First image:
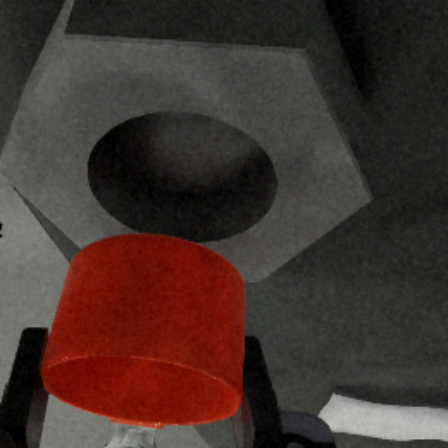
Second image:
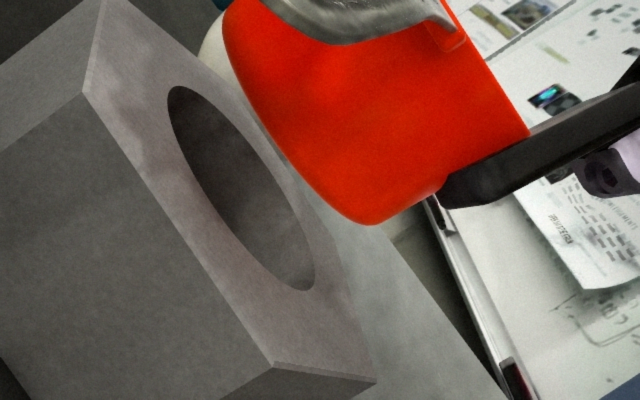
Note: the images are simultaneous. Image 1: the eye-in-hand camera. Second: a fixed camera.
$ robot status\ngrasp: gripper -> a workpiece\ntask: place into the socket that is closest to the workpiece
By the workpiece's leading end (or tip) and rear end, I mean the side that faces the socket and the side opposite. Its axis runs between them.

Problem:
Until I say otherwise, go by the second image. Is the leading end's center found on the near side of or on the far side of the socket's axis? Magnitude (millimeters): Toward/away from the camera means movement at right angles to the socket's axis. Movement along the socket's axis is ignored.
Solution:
near side, 16.8 mm

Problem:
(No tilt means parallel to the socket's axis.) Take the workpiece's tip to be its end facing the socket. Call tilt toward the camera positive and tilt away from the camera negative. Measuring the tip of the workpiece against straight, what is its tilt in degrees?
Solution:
-4°

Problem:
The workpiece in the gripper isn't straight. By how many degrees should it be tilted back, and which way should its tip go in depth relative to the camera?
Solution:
4°, tip toward the camera
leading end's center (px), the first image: (157,277)
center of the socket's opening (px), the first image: (181,185)
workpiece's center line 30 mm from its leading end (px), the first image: (143,375)
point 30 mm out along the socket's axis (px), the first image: (170,272)
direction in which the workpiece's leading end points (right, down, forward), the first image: [0.11, -0.87, 0.49]
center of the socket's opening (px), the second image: (246,186)
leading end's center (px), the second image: (299,121)
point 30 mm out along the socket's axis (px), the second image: (357,111)
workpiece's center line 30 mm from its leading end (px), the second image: (428,31)
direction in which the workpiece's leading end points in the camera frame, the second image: [-0.81, 0.53, 0.27]
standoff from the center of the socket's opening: 21.0 mm
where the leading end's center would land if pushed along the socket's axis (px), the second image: (214,179)
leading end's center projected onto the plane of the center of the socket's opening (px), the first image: (165,221)
